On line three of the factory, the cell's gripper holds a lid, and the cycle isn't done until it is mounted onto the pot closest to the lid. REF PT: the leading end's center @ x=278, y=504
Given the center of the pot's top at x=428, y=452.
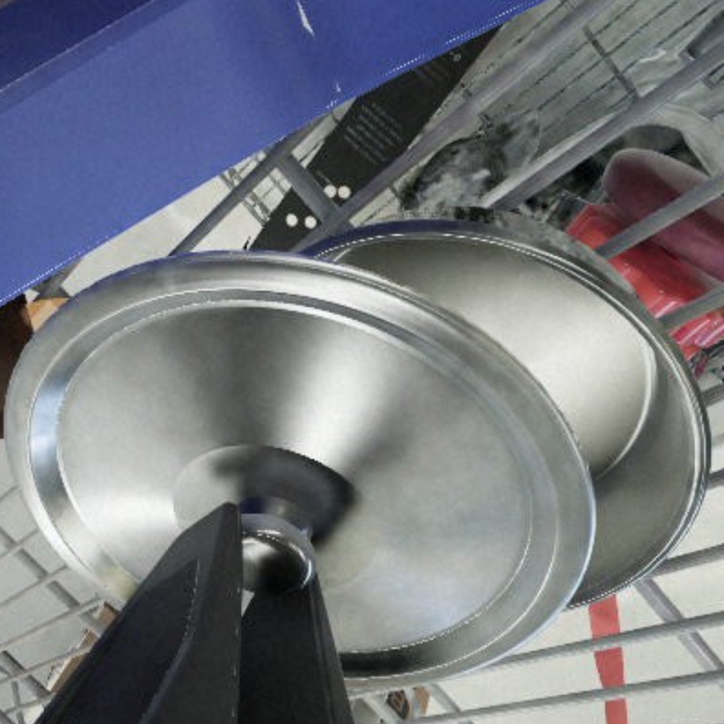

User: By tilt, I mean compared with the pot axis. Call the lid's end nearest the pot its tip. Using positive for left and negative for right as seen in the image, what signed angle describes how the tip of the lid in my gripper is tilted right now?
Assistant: 10°

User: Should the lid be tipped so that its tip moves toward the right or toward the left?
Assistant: Its tip should move toward the right.

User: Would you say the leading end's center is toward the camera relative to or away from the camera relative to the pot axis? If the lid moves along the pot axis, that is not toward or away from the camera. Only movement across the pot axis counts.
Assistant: toward

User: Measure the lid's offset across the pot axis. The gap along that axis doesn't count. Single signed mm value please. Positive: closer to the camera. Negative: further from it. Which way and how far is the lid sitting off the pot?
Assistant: 3.6
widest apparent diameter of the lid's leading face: 500 px
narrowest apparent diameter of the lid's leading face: 345 px
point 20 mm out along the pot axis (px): x=405, y=516
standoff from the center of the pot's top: 34.6 mm
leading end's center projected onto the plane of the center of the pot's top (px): x=339, y=397
